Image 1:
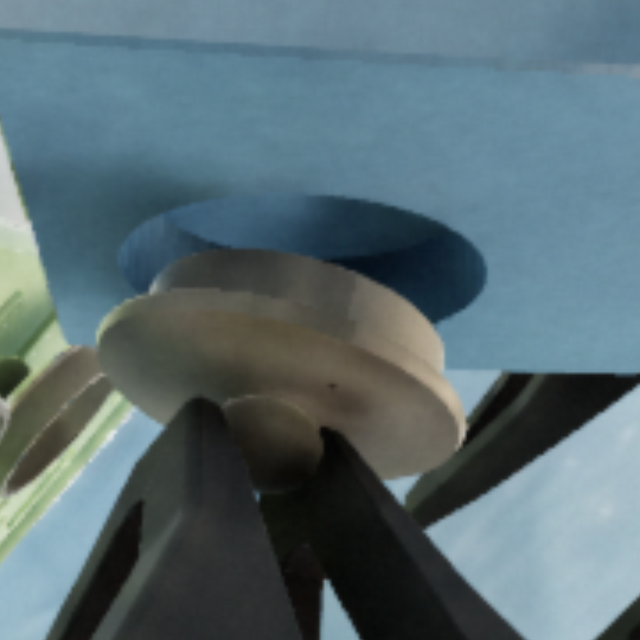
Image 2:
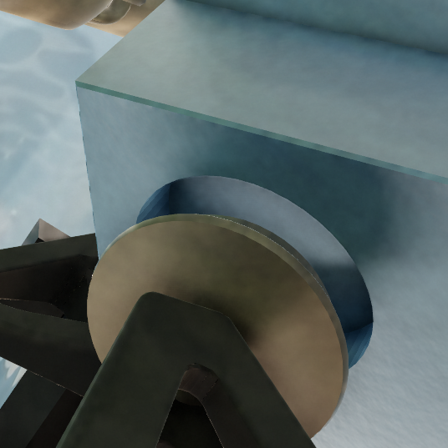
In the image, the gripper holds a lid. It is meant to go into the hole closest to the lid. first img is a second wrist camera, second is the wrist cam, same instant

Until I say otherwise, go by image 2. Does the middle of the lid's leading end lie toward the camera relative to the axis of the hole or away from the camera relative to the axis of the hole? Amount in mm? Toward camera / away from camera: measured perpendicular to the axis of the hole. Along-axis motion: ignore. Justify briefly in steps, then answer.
Image 2: leading end at (231, 309), hole at (246, 284)
Image 1: leading end at (297, 327), hole at (302, 277)
Let g be the gap along the axis, d the offset away from image 2's camera, and s the offset to the right in image 2
s ≈ 0.3 mm
In image 2 it looks 5.0 mm out along the axis: 0.76 g + 0.65 d = 5.0
In image 1 it looks -0.2 mm across the axis (right is positive): 0.9 d + 0.44 s = -0.2
Solving: g = 6.9 mm, d = -0.4 mm
So: Toward, 0.4 mm
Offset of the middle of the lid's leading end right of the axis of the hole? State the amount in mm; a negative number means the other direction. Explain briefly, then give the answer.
Leading end at (231, 309), hole at (246, 284)
Gap along the axis ≈ 6.9 mm
Pushed straight in, it lands at (249, 284)
Its miss has a component of 1.9 px right
Scale that way ≈ 5.86 px/mm
Offset = 1.9 / 5.86 = 0.3 mm
So: 0.3
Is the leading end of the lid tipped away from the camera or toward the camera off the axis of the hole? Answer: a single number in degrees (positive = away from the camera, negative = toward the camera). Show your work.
Leading end at (231, 309)
10 mm back along its center line: (209, 342)
If it were straight, that would be at (204, 350)
The difference has a component of 8.1 px toward the camera
At about 3.69 px/mm, that's 8.1 / 3.69 = 2.2 mm
Its back end leans asin(2.2 / 10) = 13° that way, so its leading end points away from the camera
So: 13
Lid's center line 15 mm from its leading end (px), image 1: (264, 438)
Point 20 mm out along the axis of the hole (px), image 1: (293, 432)
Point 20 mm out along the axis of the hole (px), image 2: (192, 363)
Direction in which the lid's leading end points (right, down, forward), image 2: [0.42, -0.39, 0.82]
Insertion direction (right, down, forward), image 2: [0.50, -0.54, 0.68]
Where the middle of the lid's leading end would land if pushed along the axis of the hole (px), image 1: (300, 275)
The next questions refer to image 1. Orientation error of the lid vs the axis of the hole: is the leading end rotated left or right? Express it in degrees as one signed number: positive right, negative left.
11
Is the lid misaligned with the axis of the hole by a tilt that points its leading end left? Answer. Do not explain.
No
